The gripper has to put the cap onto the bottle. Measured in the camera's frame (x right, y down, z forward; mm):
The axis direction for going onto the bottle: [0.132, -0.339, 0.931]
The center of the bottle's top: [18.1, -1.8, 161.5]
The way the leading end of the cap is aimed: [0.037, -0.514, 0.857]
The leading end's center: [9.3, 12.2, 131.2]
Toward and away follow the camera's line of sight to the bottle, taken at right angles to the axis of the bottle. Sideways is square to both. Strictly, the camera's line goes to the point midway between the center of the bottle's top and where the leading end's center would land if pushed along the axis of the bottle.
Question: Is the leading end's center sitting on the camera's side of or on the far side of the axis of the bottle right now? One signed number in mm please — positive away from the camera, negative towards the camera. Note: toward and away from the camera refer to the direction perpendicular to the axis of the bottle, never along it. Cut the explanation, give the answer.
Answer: 3.1
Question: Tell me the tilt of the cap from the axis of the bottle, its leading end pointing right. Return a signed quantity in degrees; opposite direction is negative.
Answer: -6.2
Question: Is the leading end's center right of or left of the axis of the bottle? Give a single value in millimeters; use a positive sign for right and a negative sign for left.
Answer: -4.1
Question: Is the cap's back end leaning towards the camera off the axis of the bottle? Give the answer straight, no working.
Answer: No
